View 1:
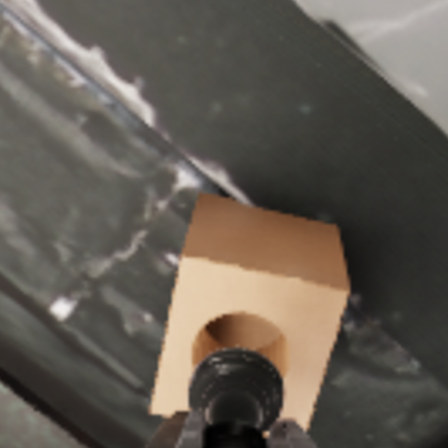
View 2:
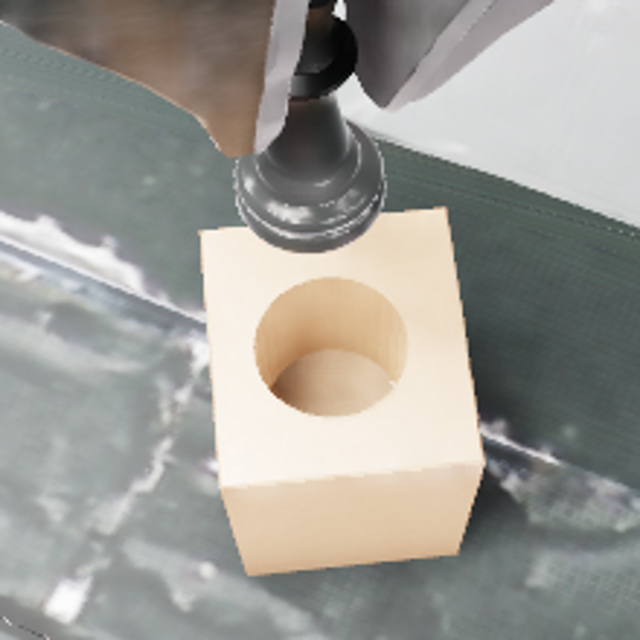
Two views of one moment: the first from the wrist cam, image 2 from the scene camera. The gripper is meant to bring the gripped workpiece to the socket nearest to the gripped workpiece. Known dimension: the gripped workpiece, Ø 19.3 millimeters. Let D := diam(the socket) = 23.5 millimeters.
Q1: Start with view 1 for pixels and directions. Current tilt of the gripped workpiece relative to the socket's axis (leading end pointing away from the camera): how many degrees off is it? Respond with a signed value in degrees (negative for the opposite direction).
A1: +4
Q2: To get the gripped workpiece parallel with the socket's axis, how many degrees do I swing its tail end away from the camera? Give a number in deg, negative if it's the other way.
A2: +4
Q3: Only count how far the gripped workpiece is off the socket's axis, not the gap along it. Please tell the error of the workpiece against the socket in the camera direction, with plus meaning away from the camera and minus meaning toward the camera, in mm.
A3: -7.9 mm
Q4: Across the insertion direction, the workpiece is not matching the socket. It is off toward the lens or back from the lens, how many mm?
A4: Toward the lens, 7.9 mm.
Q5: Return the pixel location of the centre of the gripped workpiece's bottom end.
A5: [236, 389]
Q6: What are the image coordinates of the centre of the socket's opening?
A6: [240, 356]
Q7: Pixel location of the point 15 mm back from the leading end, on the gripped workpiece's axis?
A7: [233, 425]
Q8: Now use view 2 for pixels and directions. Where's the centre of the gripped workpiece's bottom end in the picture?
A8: [310, 194]
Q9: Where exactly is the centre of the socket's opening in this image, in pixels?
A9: [331, 346]
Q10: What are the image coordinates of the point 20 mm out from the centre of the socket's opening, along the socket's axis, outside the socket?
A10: [328, 279]
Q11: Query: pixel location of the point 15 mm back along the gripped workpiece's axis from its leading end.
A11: [304, 113]
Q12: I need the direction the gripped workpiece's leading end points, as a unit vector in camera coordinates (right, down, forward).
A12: [0.02, 0.37, 0.93]
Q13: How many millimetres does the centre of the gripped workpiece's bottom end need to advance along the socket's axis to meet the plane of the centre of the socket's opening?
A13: 28.5 mm
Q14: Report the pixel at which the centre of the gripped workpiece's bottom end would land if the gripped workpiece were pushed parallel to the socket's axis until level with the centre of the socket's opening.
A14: [316, 301]
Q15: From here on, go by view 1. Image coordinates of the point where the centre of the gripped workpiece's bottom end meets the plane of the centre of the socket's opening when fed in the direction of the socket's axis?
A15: [241, 326]
